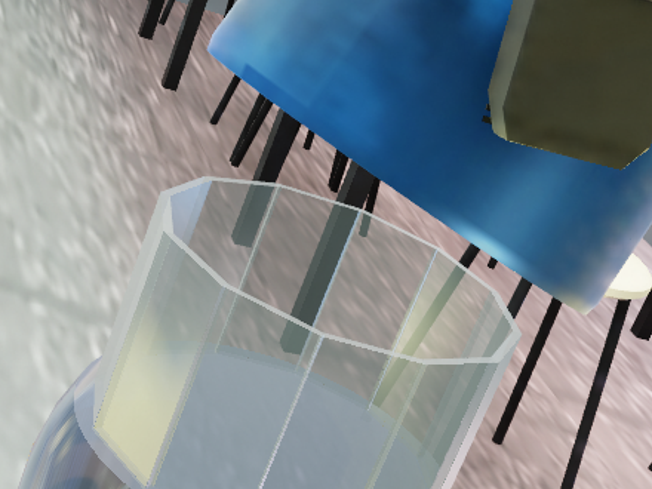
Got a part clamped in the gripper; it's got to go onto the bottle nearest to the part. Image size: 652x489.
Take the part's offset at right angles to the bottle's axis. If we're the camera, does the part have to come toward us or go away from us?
away from us
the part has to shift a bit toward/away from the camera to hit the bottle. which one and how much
away, 9.5 mm
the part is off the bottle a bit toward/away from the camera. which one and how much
toward, 9.5 mm
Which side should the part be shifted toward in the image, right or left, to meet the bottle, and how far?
Left, 2.8 mm
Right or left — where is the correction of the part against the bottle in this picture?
Left
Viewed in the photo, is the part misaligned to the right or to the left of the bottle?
Right
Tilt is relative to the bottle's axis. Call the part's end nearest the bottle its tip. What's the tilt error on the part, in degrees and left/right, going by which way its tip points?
12° left
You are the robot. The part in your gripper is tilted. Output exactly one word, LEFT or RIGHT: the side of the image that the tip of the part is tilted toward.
LEFT
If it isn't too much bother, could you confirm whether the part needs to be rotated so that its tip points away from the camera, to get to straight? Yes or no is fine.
Yes
